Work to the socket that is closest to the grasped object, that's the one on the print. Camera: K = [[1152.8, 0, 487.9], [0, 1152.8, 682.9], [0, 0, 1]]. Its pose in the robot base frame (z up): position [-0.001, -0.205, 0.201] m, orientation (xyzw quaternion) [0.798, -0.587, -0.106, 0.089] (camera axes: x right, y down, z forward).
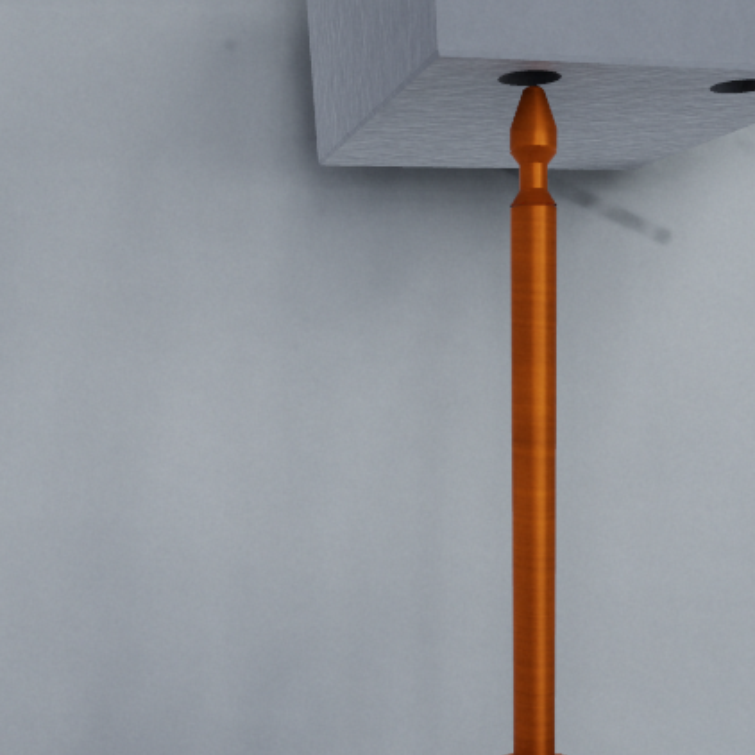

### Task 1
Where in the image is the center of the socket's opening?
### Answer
[529, 78]
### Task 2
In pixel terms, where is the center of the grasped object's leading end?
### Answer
[533, 87]
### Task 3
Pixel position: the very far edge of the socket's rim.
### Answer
[529, 85]
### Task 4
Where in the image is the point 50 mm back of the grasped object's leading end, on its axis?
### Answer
[533, 564]
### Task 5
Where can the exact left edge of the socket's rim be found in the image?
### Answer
[497, 79]
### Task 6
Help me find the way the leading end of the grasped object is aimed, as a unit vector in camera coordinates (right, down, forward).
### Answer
[-0.01, -0.97, -0.25]
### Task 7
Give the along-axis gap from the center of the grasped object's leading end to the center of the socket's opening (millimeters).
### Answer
1.6 mm
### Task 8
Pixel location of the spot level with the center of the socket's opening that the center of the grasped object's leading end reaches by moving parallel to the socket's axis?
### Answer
[533, 70]
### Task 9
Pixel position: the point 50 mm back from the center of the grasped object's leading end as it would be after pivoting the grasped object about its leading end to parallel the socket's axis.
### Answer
[545, 563]
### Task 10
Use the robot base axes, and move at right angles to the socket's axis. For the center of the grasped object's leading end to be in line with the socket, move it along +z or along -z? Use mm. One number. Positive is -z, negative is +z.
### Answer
3.1
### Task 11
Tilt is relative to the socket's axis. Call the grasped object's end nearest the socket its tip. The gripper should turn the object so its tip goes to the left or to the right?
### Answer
So the tip goes to the left.
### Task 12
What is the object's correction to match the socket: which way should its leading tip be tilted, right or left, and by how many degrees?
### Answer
Left, 2 degrees
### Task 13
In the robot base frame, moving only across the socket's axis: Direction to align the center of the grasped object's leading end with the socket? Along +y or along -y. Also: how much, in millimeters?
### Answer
+y, 0.4 mm
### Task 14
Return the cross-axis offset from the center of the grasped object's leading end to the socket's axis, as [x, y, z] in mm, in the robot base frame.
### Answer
[-0.1, 0.4, -3.1]
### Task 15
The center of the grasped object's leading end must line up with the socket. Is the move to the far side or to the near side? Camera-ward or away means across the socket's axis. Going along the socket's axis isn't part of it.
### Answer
far side
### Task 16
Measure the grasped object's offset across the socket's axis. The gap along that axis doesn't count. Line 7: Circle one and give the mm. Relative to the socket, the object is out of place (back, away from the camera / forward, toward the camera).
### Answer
Forward, toward the camera, 3.1 mm
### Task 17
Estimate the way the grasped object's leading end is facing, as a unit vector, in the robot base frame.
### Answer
[0.95, 0.30, -0.02]
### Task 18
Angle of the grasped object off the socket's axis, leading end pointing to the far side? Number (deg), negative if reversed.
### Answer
1
